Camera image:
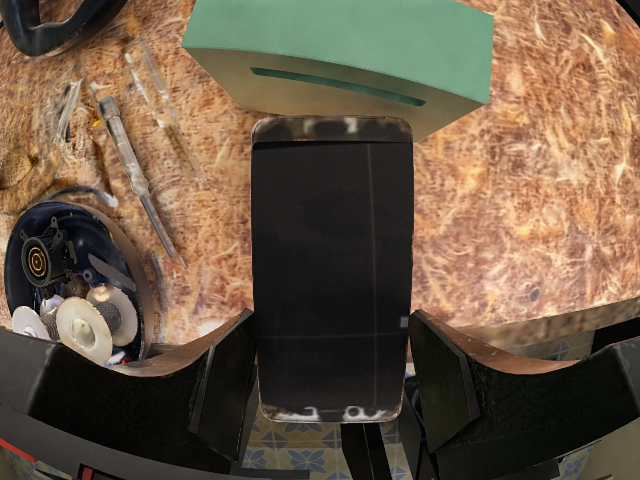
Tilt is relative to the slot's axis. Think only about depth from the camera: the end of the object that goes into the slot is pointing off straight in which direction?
Away from the camera
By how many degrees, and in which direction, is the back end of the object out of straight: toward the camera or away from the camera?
3°, toward the camera
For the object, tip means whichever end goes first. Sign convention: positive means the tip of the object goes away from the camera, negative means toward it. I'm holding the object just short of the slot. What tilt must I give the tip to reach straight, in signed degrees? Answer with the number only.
-3
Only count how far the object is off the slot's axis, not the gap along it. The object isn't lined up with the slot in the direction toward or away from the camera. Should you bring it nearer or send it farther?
Nearer
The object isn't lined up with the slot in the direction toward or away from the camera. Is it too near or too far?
Too far
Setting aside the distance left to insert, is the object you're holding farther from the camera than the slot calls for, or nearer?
Farther
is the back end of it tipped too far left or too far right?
right
